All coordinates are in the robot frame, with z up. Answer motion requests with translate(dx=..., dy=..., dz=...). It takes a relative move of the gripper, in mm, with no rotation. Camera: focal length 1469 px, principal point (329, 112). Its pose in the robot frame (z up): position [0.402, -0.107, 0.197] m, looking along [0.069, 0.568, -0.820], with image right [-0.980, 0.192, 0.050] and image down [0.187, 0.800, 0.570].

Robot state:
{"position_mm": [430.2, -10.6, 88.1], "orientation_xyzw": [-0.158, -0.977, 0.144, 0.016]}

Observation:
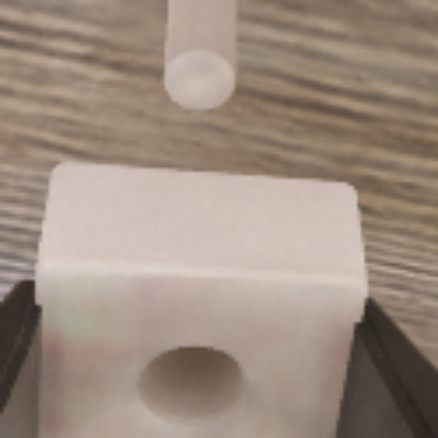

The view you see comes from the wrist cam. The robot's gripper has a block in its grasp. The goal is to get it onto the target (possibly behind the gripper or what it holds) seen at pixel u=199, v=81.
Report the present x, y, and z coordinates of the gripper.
[430.2, -10.6, 88.1]

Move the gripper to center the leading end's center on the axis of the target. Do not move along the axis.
translate(dx=-0.7, dy=-3.8, dz=0.0)
